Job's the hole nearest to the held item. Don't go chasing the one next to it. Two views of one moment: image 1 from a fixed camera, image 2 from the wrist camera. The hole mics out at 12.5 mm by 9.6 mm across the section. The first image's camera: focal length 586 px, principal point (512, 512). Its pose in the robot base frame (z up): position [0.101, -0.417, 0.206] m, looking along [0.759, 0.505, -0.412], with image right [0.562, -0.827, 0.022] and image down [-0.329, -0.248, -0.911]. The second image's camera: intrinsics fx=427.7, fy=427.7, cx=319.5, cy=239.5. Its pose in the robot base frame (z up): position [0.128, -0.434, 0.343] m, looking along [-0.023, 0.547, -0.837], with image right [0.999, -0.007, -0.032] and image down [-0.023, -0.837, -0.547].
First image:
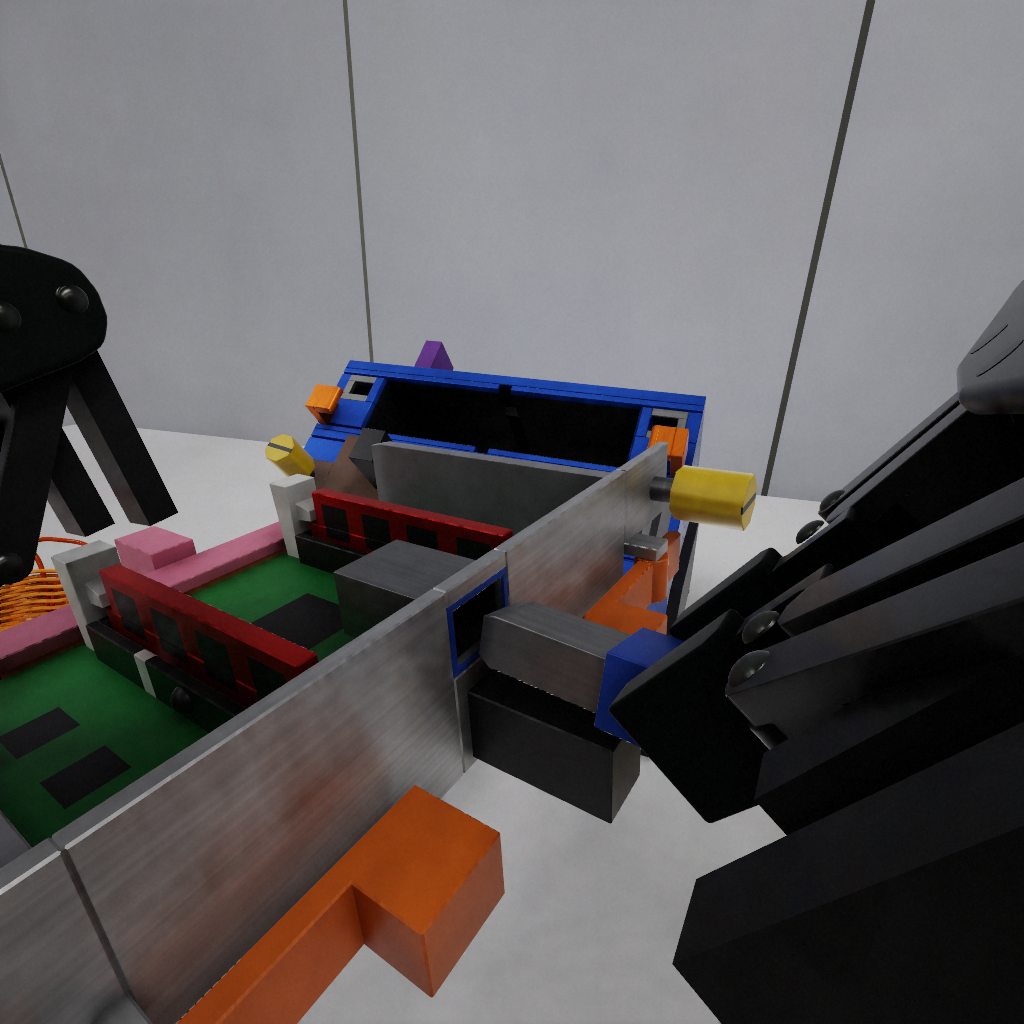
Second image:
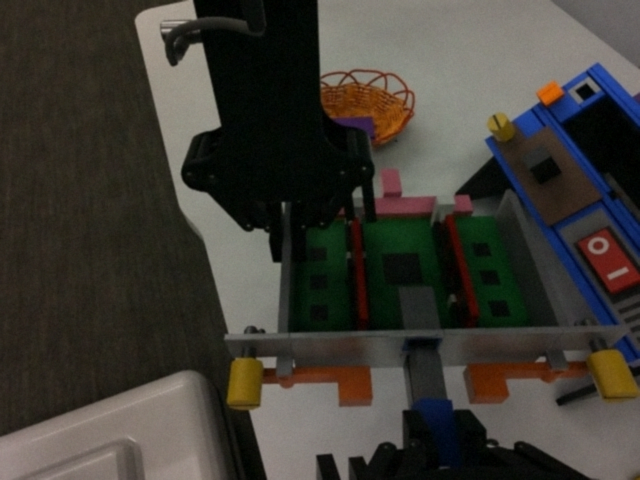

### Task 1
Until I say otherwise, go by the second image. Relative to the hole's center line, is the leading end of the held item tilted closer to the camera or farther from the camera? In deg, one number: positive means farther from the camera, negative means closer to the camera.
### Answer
-2.3
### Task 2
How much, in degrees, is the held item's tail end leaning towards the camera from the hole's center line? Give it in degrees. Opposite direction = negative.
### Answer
-2.3
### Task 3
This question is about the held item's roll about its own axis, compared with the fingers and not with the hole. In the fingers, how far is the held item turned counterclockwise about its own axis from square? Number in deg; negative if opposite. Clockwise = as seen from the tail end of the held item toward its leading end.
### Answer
-13.8
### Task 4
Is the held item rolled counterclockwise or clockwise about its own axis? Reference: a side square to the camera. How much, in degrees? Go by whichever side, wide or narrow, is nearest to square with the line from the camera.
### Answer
clockwise, 26.5 degrees
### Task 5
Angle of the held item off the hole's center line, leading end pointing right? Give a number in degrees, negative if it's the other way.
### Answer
0.8
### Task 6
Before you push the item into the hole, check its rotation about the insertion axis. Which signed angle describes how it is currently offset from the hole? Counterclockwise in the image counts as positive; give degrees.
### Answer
-14.2°
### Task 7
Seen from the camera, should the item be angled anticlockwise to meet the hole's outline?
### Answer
Yes
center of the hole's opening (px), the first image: (481, 621)
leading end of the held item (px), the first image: (497, 627)
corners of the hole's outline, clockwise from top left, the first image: (455, 613), (501, 579), (504, 627), (460, 664)
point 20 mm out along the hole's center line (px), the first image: (582, 654)
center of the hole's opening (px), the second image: (422, 344)
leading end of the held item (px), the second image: (423, 351)
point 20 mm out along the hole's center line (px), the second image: (429, 386)
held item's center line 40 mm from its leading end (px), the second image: (437, 444)
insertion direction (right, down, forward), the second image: [0.00, -0.78, 0.62]
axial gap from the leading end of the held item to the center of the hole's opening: 3.3 mm
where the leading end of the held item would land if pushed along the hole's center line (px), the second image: (422, 345)
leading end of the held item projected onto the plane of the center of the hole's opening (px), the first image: (482, 622)
